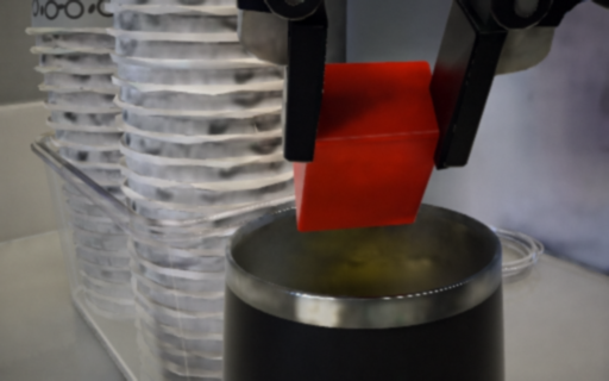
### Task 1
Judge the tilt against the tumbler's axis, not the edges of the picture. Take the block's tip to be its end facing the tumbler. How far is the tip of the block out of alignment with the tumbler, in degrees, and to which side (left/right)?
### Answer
8 degrees, left

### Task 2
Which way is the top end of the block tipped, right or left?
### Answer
It's tipped right.

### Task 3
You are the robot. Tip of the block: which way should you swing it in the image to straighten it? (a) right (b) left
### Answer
a

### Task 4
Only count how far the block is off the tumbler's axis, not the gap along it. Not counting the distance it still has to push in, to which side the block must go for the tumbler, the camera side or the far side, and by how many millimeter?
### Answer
To the camera side, 8.6 mm.

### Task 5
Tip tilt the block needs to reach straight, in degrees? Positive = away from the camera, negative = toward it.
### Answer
-27°

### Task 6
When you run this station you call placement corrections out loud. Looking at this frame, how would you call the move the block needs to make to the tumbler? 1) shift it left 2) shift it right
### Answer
2

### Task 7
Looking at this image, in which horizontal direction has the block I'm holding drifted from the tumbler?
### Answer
To the left.
